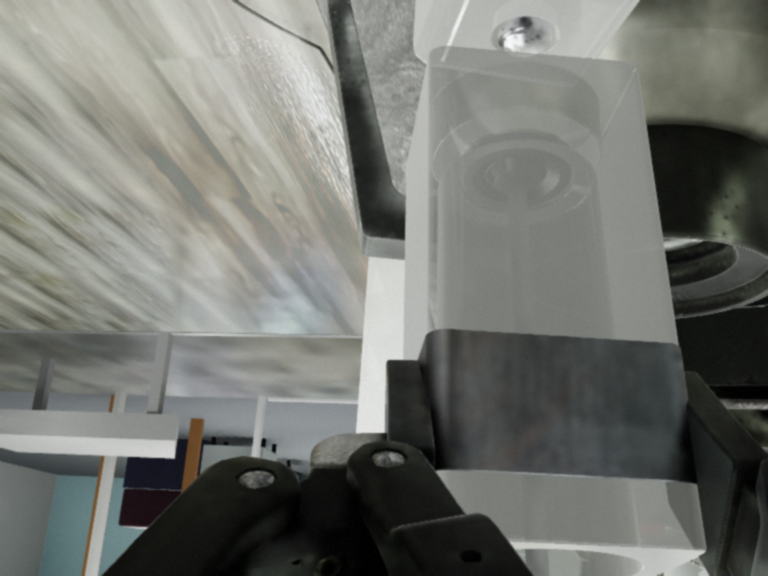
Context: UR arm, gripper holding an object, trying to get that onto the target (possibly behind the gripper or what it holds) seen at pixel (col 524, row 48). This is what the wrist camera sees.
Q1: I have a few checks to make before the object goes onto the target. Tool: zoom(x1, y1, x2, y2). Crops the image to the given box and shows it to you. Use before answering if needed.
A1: zoom(360, 0, 690, 330)
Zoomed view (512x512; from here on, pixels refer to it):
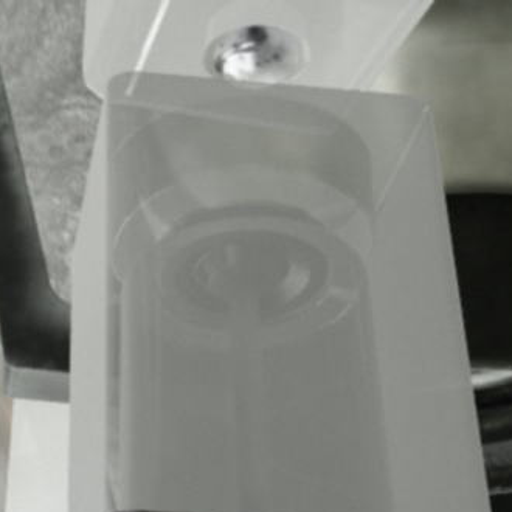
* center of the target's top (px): [255, 74]
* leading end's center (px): [237, 185]
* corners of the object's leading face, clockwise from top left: [108, 64], [438, 93], [340, 283], [69, 262]
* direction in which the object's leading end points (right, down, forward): [0.03, -0.88, 0.47]
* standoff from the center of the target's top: 15.5 mm
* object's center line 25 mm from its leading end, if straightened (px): [234, 333]
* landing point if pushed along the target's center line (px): [238, 100]

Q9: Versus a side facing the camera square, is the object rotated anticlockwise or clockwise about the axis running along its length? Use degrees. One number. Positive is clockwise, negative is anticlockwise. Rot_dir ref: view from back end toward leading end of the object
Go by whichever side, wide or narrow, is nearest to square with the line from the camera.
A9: 15

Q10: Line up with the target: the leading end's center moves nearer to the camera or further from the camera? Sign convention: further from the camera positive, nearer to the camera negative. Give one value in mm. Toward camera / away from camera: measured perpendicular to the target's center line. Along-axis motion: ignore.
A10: -6.8

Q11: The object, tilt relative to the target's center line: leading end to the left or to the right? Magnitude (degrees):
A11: 3° left

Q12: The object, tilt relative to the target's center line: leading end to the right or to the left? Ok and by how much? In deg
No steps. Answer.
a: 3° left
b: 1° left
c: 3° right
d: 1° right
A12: a

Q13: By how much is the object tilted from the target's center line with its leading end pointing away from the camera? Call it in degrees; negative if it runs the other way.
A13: 9

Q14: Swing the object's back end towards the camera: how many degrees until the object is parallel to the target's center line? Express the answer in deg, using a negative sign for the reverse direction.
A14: -9
